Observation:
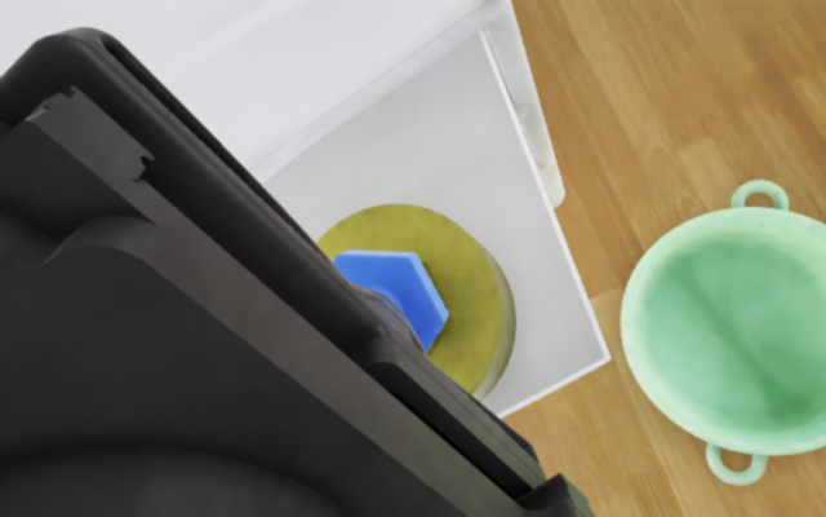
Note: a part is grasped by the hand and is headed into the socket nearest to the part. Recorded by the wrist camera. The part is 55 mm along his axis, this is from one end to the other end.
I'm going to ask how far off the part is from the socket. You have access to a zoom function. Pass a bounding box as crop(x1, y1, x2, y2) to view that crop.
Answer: crop(260, 170, 520, 430)
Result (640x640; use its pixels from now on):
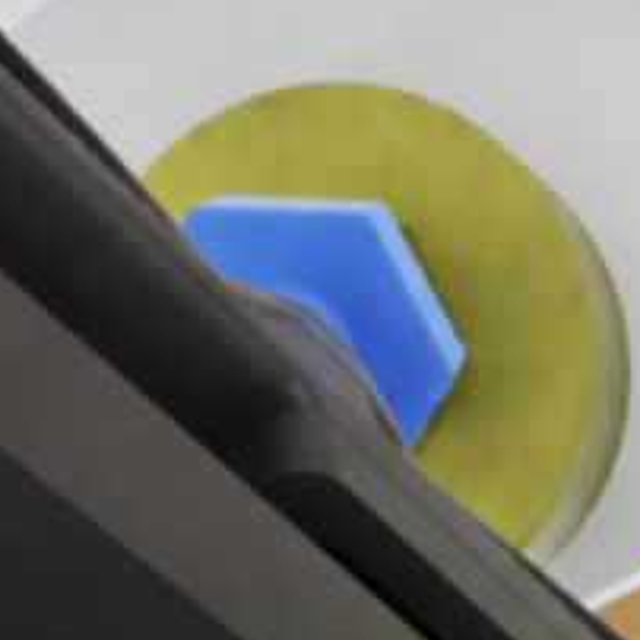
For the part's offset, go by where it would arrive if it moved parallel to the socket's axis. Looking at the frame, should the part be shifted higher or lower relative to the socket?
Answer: Lower
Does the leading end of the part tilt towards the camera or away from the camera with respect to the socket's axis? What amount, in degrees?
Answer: away, 13°
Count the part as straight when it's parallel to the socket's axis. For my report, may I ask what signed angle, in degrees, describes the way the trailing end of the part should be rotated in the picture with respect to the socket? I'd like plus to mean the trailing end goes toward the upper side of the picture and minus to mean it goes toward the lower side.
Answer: +14°
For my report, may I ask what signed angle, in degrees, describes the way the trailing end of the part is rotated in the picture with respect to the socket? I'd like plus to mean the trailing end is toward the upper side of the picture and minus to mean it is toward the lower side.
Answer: -14°
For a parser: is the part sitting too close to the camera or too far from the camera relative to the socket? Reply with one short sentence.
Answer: It is too close to the camera.
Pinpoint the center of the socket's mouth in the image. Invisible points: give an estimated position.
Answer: (310, 356)
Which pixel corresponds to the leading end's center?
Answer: (298, 344)
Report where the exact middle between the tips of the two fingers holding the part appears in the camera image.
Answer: (239, 397)
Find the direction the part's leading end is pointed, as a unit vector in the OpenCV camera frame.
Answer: [0.17, -0.11, 0.98]
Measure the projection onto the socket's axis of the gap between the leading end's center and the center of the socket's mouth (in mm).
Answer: 19.3 mm
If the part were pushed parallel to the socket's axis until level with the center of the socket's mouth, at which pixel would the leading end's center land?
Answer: (346, 354)
